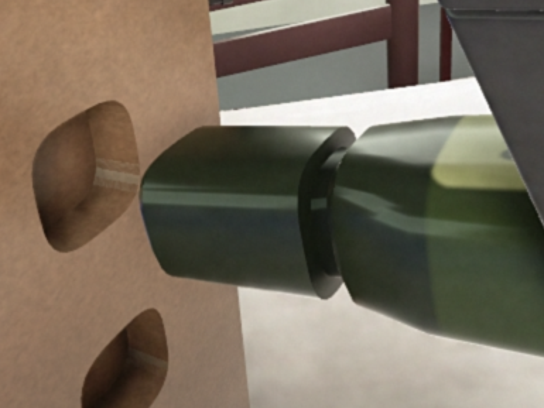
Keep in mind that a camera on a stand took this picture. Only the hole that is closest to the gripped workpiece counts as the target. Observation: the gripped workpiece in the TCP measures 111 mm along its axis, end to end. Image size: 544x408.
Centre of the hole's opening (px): [91, 174]
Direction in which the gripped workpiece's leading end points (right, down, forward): [-0.78, 0.01, 0.63]
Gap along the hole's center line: 17.8 mm
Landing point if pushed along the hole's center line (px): [96, 180]
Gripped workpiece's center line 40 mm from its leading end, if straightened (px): [466, 253]
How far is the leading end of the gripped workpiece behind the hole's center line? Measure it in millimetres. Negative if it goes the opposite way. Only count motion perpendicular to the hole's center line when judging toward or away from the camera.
1.6
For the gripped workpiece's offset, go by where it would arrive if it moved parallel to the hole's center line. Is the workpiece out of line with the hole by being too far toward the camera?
No
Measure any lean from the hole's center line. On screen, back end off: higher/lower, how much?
Higher, 5°
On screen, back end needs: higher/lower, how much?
Lower, 5°
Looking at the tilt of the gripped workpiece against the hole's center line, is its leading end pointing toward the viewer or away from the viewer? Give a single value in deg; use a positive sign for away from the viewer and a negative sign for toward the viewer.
5
